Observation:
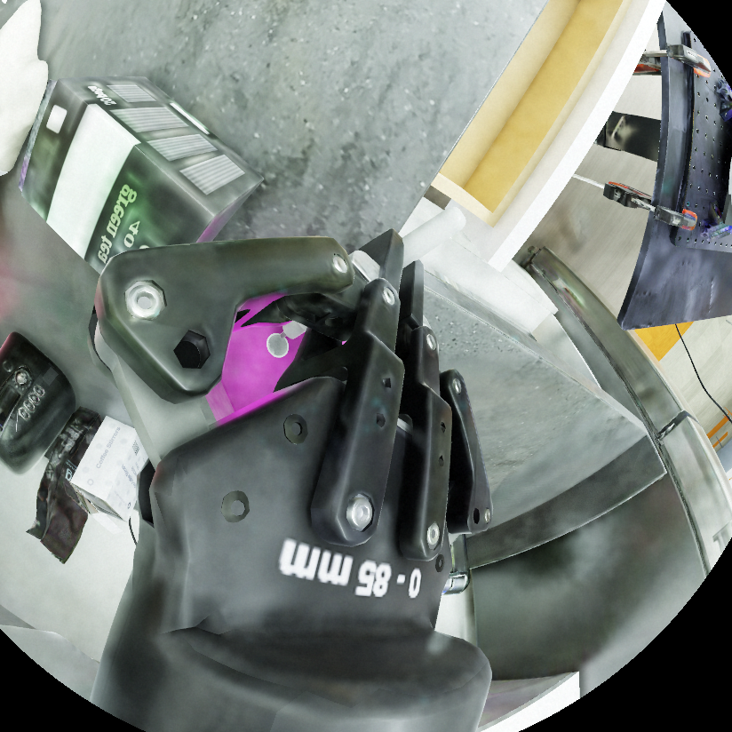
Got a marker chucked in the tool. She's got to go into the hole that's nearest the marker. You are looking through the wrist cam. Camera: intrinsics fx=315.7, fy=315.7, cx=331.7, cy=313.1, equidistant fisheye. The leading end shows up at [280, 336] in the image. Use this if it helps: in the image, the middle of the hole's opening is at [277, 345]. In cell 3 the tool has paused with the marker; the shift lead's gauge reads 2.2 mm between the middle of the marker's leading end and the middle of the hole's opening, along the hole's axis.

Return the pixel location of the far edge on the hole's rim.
[285, 341]

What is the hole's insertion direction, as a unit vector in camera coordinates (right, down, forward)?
[-0.62, 0.31, 0.73]

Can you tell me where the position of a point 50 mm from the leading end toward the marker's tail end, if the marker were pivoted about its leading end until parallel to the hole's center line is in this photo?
[344, 304]

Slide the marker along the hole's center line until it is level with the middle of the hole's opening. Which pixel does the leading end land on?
[278, 337]

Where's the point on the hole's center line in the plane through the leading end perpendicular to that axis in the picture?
[279, 344]

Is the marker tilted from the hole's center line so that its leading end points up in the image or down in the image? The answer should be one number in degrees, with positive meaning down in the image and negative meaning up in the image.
6

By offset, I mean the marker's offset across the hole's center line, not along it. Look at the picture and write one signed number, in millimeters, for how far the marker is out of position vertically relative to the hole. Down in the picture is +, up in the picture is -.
-3.2 mm

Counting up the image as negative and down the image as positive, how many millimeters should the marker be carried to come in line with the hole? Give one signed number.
+3.2 mm

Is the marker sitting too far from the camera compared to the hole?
Yes

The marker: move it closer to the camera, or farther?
Closer

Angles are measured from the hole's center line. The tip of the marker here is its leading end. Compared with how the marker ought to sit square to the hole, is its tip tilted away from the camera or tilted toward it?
Toward it

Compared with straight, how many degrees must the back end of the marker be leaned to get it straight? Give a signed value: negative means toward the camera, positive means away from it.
-17°
